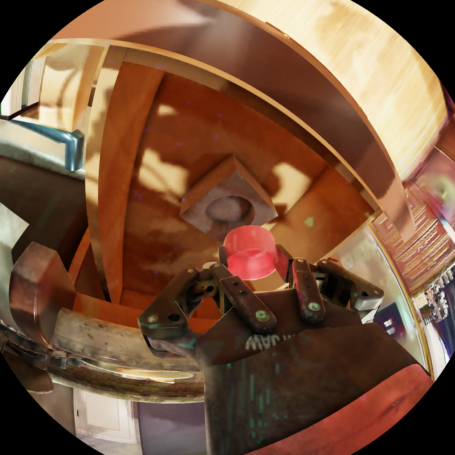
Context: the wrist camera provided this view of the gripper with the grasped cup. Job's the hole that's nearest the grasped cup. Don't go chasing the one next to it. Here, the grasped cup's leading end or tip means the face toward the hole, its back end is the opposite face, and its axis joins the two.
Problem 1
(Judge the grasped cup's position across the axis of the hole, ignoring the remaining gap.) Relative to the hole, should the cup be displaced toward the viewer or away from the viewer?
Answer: Toward the viewer

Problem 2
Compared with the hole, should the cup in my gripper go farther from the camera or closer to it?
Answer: It should go closer to the camera.

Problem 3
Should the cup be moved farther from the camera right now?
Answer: No

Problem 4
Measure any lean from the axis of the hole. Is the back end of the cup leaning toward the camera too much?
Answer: Yes

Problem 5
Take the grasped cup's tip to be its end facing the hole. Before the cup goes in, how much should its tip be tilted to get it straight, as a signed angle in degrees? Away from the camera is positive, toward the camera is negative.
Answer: -4.2°

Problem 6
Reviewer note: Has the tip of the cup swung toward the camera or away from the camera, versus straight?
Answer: The tip has swung 4.2° away from the camera.

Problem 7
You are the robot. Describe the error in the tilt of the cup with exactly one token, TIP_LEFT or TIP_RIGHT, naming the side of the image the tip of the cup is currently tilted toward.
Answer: TIP_RIGHT

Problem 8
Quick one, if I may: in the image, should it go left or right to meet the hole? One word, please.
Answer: left
